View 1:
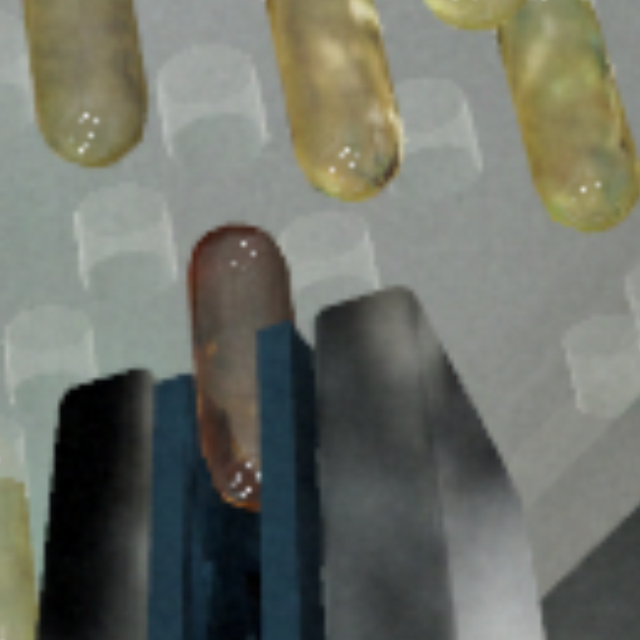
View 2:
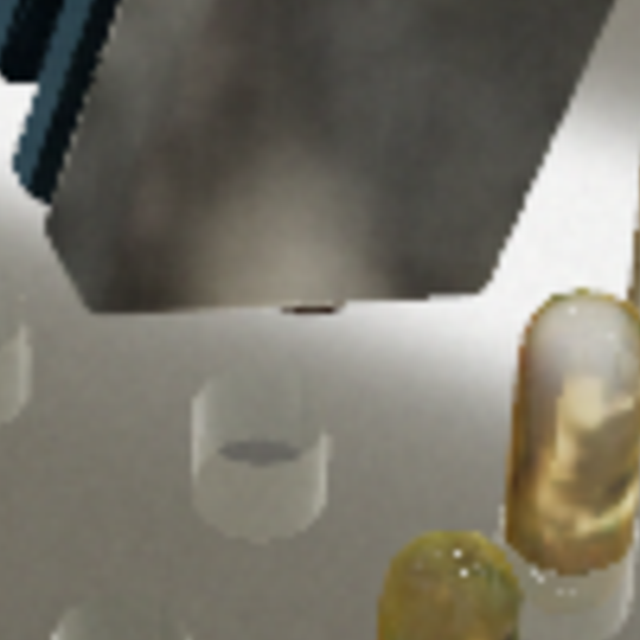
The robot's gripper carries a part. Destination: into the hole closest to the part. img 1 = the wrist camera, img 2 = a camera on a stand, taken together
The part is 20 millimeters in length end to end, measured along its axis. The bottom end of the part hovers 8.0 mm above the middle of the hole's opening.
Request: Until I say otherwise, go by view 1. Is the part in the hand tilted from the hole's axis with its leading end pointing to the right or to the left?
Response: right
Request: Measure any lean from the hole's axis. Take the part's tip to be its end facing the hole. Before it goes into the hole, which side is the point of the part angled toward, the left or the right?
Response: It's angled toward the right.
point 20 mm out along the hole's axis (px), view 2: [271, 112]
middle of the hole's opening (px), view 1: [217, 143]
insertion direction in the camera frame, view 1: [-0.11, -0.79, 0.60]
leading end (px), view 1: [233, 235]
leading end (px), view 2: [298, 297]
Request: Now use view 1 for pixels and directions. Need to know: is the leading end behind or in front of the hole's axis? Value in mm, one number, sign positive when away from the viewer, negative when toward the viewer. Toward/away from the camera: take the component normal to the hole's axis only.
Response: -2
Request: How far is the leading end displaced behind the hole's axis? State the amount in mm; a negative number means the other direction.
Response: -2
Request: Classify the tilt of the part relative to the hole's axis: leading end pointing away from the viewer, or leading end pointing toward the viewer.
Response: away
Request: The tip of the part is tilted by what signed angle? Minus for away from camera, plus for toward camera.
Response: -8°
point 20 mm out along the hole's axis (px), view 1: [263, 420]
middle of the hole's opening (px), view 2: [261, 413]
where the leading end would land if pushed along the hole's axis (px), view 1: [215, 129]
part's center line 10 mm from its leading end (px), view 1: [246, 364]
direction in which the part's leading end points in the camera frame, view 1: [-0.04, -0.71, 0.70]
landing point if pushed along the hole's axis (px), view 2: [293, 413]
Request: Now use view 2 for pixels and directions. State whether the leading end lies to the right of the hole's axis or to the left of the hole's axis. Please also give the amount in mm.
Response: 2 mm right
